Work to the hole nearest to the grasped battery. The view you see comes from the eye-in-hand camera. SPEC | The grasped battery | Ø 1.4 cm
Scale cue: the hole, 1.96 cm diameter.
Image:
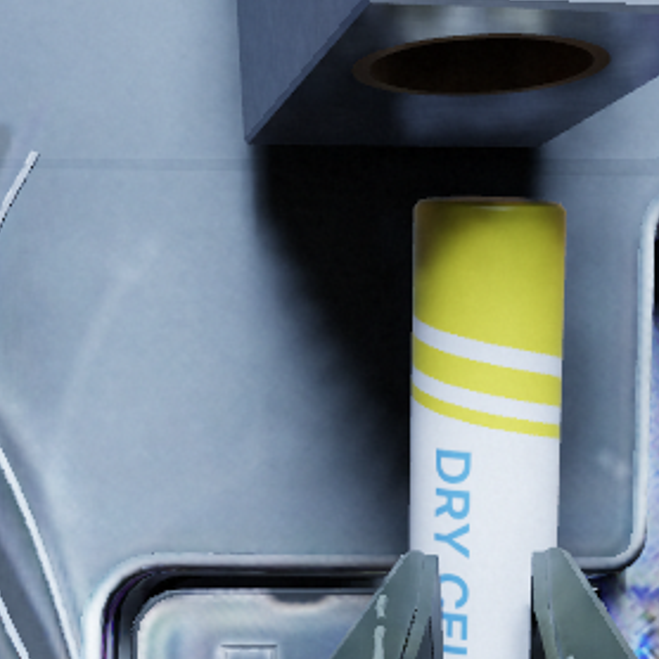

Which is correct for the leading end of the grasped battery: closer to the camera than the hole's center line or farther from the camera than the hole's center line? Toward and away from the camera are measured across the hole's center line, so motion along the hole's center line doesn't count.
Farther
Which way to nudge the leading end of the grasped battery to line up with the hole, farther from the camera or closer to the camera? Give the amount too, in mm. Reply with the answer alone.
8.3 mm closer
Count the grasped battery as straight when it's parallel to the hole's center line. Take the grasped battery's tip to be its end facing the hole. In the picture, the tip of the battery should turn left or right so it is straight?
left
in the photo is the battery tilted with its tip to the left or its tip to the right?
right
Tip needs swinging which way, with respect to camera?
Away from the camera.
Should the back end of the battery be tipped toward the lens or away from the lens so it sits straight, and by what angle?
Toward the lens, 11°
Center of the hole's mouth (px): [481, 66]
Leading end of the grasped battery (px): [490, 198]
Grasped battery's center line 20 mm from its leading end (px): [485, 413]
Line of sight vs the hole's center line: 77°
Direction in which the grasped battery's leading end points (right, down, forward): [0.03, -0.99, -0.17]
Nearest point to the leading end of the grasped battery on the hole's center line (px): [487, 182]
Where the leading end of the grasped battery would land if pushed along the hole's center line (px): [484, 88]
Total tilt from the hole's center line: 12°
